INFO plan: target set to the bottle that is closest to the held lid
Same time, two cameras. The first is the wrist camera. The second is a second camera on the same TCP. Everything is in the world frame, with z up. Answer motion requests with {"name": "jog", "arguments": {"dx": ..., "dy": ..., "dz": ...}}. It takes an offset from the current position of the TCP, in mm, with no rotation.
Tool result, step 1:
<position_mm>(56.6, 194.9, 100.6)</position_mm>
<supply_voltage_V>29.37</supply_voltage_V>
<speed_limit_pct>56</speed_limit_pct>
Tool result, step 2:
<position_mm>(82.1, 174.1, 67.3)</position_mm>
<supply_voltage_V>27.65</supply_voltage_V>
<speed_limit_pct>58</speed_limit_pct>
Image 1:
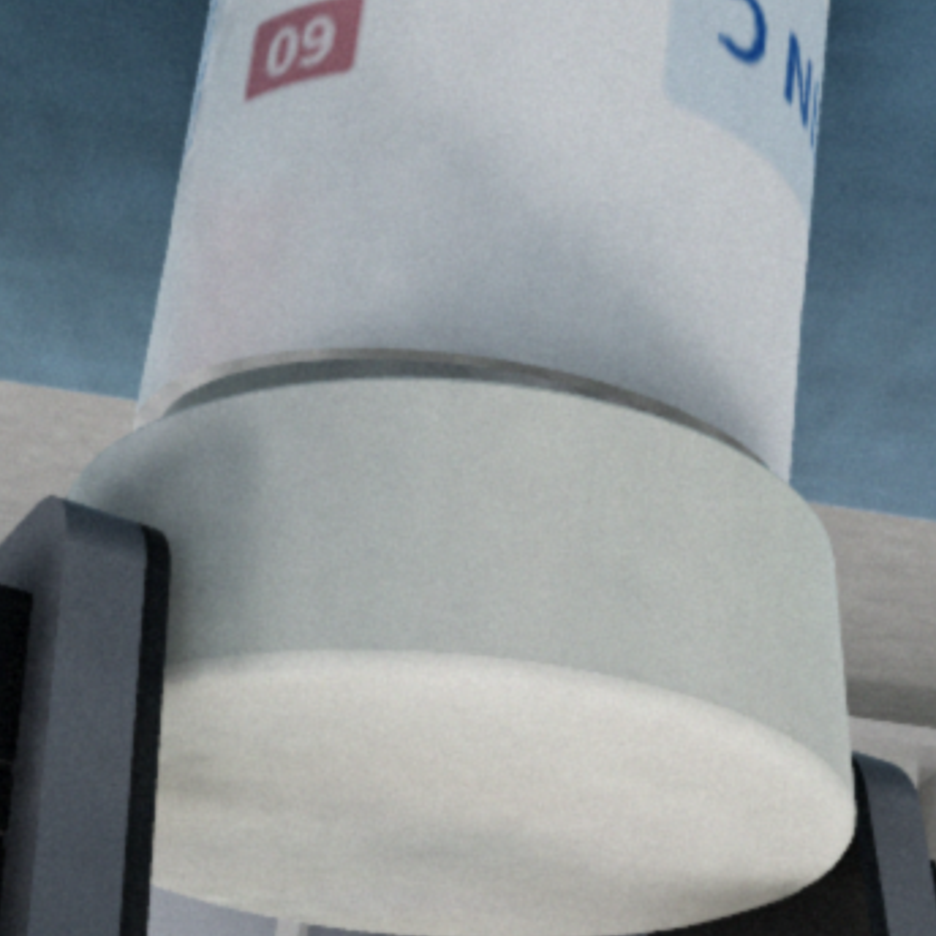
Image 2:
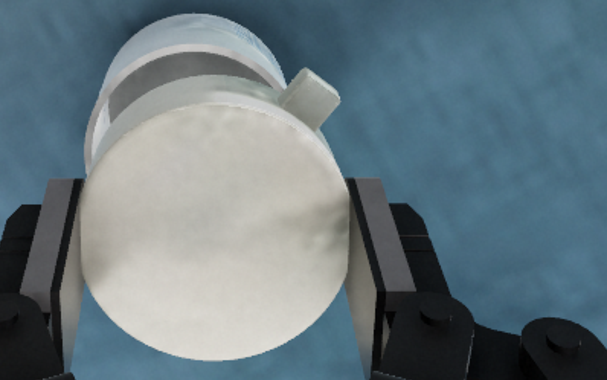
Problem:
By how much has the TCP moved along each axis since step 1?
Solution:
(25.5, -20.8, -33.3)

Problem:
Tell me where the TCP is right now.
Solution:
(82.1, 174.1, 67.3)

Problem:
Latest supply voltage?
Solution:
27.65 V

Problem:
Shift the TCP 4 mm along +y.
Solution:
{"name": "jog", "arguments": {"dx": 0.0, "dy": 4.0, "dz": 0.0}}
